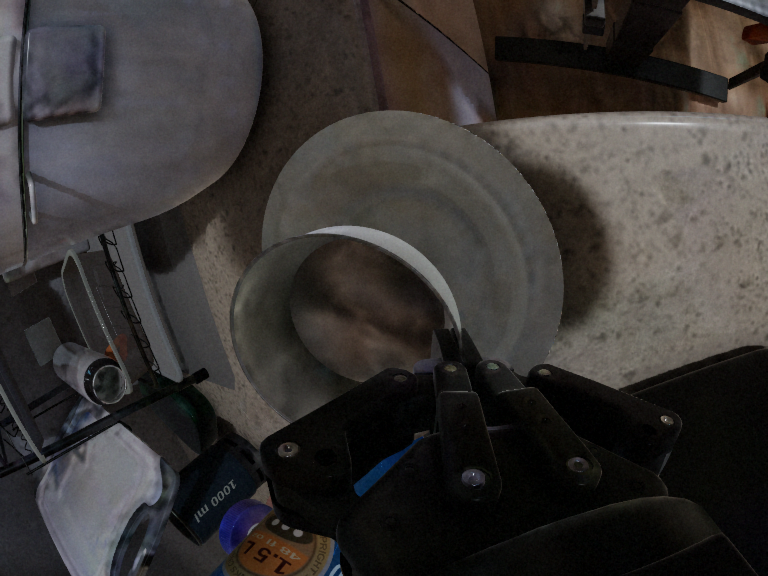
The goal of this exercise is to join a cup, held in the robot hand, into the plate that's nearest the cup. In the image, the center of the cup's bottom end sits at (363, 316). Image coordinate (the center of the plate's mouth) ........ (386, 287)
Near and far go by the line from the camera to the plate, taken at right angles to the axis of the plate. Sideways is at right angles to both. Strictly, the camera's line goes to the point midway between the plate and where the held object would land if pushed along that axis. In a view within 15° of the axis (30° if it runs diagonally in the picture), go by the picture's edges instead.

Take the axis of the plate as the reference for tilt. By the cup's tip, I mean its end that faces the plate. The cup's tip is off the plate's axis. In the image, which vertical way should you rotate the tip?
Down

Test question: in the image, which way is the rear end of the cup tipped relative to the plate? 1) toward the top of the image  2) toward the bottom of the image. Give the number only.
2

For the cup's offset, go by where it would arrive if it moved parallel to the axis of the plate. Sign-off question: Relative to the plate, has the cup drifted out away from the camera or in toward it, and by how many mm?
In toward the camera, 17.8 mm

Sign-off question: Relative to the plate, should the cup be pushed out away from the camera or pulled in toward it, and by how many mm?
Out away from the camera, 17.8 mm

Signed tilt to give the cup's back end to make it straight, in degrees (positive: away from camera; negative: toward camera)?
+10°

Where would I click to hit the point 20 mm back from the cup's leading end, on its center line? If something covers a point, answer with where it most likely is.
(351, 334)

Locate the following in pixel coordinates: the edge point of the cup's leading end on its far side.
(313, 358)

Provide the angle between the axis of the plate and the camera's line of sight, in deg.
34°

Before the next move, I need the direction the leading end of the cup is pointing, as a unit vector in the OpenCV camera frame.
[0.24, -0.37, 0.90]

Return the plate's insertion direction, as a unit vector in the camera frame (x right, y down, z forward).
[0.45, -0.35, 0.82]

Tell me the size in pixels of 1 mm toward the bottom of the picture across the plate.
1.5

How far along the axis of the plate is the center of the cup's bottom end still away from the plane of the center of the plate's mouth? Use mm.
60.3 mm

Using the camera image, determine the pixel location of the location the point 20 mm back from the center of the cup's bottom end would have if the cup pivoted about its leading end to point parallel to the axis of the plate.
(342, 333)

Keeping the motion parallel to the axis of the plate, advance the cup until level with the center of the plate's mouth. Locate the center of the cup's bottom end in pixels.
(408, 278)
